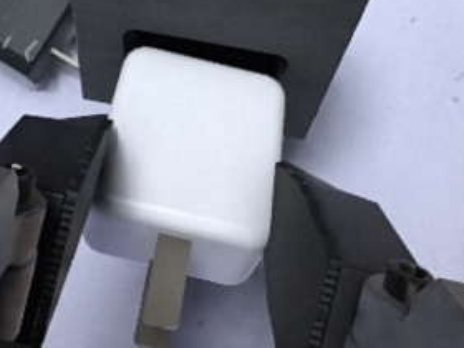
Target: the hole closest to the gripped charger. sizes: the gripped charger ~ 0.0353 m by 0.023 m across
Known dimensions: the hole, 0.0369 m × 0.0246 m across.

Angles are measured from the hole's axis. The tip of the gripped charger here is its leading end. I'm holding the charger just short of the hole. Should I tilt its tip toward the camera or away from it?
Toward the camera.

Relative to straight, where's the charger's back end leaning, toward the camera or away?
It's leaning toward the camera.

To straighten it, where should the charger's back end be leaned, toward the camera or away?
It should be leaned away from the camera.

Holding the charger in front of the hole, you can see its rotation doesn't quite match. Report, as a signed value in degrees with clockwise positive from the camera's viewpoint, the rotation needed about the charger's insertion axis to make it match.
-4.9 degrees

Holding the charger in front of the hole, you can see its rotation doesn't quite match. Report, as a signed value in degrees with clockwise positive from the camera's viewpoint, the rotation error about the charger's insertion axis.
+4.9 degrees

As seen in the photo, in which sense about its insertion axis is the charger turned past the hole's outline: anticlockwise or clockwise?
clockwise
